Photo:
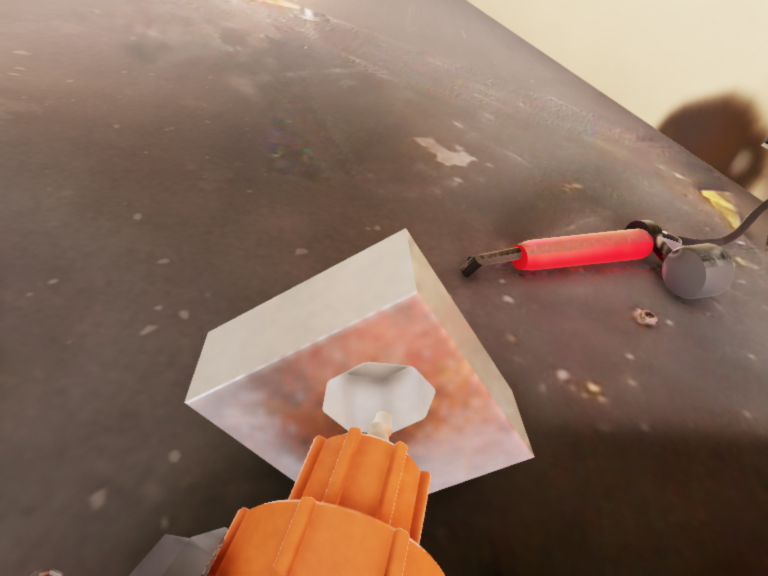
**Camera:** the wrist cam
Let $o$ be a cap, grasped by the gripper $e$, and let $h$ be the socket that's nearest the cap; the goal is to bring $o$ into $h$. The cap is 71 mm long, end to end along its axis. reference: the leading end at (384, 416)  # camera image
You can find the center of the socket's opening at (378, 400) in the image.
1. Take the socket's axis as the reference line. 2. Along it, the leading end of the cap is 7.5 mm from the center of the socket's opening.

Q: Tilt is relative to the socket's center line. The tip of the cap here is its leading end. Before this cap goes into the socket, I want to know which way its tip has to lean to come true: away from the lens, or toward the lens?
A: Toward the lens
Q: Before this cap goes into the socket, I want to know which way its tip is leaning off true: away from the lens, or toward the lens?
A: Away from the lens
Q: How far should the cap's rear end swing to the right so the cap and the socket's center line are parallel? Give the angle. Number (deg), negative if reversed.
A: 17
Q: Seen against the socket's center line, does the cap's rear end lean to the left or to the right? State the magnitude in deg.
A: Left, 17 deg
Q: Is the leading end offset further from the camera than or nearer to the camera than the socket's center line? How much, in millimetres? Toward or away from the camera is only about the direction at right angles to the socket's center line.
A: 0.0 mm
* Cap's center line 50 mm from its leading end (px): (342, 555)
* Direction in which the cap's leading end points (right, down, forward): [0.23, -0.56, 0.79]
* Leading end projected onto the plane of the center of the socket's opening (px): (383, 400)
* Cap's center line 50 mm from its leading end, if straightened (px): (394, 564)
